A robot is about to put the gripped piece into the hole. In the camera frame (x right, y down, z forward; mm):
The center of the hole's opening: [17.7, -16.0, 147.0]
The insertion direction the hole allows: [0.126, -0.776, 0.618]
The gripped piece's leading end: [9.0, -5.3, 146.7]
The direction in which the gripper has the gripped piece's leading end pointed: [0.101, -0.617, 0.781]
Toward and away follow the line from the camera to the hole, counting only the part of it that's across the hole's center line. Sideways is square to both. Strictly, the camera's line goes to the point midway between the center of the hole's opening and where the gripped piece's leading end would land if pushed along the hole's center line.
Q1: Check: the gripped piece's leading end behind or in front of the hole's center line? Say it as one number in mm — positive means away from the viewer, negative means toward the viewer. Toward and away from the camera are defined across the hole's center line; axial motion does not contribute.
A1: 6

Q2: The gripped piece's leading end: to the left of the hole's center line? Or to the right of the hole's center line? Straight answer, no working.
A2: left

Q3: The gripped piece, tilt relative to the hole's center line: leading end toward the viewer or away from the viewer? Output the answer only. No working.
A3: away

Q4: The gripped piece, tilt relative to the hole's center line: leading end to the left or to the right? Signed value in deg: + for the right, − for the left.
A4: -1.3
